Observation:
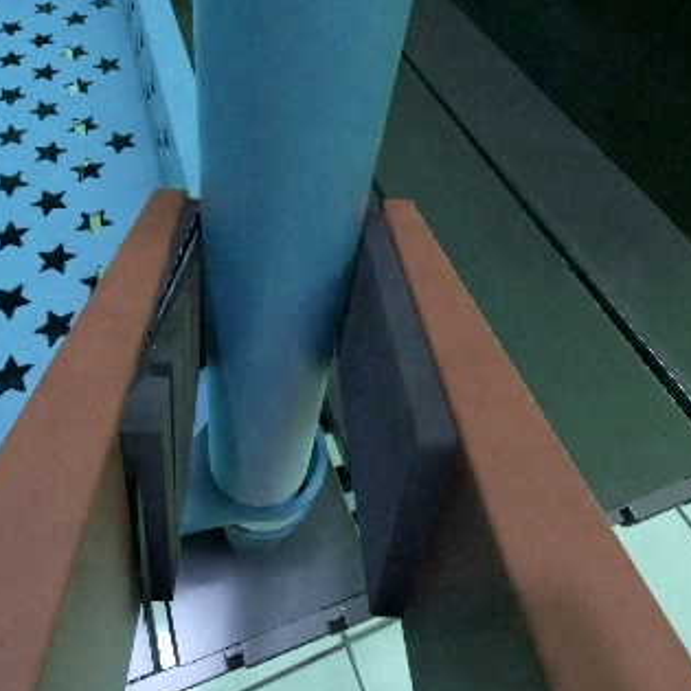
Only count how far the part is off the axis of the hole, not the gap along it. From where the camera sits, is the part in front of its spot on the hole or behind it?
in front
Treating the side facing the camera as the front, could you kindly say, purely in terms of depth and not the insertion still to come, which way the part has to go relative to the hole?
Toward the back
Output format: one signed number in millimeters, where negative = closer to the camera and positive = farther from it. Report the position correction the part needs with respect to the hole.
3.9
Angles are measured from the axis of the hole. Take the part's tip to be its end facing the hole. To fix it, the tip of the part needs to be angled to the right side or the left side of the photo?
It needs to be angled to the left side.
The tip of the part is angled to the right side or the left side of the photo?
It is angled to the right side.
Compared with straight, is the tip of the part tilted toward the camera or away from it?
The tip is tilted 13° toward the camera.
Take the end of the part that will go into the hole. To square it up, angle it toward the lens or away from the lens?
Away from the lens
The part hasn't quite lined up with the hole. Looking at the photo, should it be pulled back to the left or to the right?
It should be pulled back to the right.
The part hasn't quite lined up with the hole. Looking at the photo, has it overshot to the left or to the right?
It has overshot to the left.
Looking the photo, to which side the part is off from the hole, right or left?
Left
